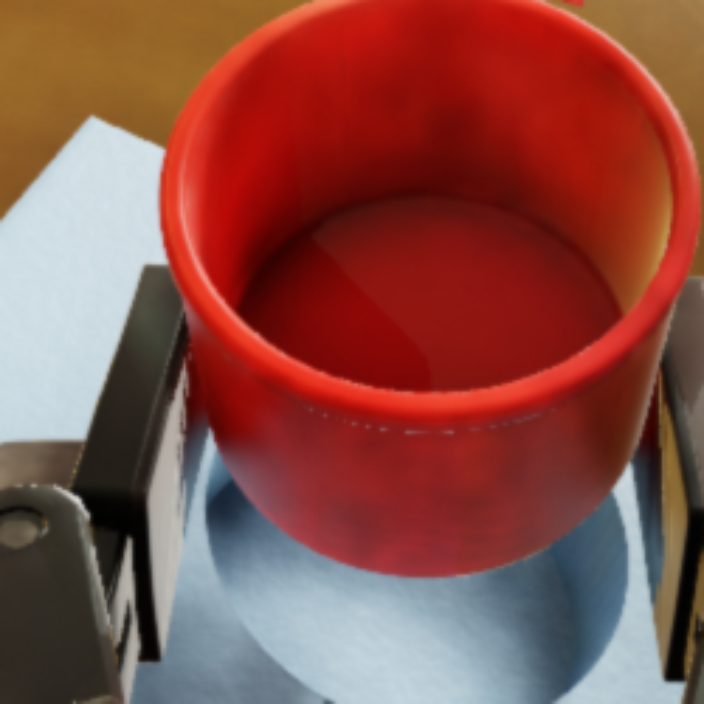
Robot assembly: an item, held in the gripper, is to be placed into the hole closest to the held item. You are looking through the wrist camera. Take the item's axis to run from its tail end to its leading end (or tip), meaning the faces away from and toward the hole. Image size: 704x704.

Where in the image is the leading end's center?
[427, 367]

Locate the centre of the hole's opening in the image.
[423, 517]

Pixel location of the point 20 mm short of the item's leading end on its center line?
[429, 269]

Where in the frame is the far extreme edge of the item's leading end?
[498, 199]

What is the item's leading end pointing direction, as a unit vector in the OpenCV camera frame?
[-0.04, 0.61, 0.79]

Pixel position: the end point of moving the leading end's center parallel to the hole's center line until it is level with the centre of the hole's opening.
[367, 505]

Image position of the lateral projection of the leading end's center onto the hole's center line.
[489, 381]

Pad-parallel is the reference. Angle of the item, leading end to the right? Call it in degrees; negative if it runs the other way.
0

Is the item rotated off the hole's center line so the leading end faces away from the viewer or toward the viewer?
Away

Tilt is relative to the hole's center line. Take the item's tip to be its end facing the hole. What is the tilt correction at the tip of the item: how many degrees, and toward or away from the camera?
14° toward the camera

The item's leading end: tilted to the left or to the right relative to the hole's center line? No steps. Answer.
Right

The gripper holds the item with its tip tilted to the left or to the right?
The tip is tilted to the right.
